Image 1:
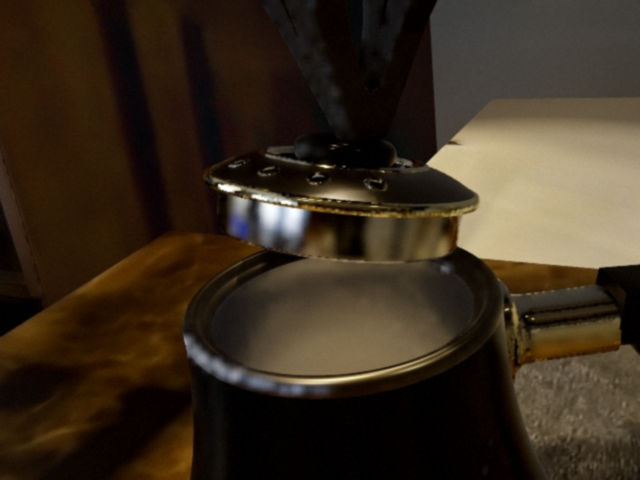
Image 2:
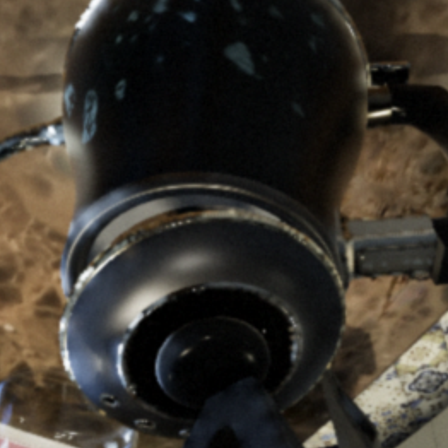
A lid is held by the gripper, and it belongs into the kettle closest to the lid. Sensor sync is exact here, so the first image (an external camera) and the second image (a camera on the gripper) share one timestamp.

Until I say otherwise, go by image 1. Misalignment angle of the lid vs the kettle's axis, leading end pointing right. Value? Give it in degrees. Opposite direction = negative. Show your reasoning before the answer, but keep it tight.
Leading end at (336, 232)
20 mm back along its center line: (343, 164)
If it were straight, that would be at (329, 167)
The difference has a component of 14.7 px right
At about 3.5 px/mm, that's 14.7 / 3.5 = 4.2 mm
Its back end leans asin(4.2 / 20) = 12° that way, so its leading end points left
Answer: -12
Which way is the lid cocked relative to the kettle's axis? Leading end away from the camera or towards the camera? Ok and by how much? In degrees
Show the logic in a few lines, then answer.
If it were straight, the lid would be seen about 68° from end-on
It's seen about 78° from end-on
Its back end leans 78 - 68 = 10° away from the camera, so its leading end points towards the camera
Answer: 10° towards
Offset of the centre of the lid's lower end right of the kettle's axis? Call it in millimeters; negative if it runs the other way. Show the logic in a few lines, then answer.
Leading end at (336, 232), kettle at (339, 291)
Gap along the axis ≈ 14.4 mm
Pushed straight in, it lands at (341, 276)
Its miss has a component of 3.9 px right
Scale that way ≈ 3.38 px/mm
Offset = 3.9 / 3.38 = 1.2 mm
Answer: 1.2
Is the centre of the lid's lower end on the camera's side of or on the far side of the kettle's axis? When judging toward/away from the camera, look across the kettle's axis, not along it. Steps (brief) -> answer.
Image 1: leading end at (336, 232), kettle at (339, 291)
Image 2: leading end at (199, 311), kettle at (200, 297)
Let g be the gap along the axis, d the offset away from image 1's camera, and s the offset to the right in image 1
s ≈ 1.2 mm
In image 1 it looks 17.1 mm out along the axis: 0.89 g + 0.45 d = 17.1
In image 2 it looks 3.9 mm out along the axis: 0.72 g - 0.69 d - 0.07 s = 3.9
Solving: g = 14.5 mm, d = 9.3 mm
Answer: far side
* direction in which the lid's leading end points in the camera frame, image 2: [-0.18, -0.38, 0.91]
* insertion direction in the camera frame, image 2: [0.02, -0.55, 0.84]
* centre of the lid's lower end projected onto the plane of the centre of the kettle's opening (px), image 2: (202, 276)
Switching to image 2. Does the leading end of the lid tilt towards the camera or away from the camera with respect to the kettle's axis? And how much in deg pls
12° away
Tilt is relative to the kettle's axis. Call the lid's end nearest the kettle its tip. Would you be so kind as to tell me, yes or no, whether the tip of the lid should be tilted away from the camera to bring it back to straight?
No
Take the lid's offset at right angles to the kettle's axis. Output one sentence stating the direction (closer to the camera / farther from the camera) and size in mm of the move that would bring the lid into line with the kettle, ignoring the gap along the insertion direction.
Move it 9.6 mm farther from the camera.
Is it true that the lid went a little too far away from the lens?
No
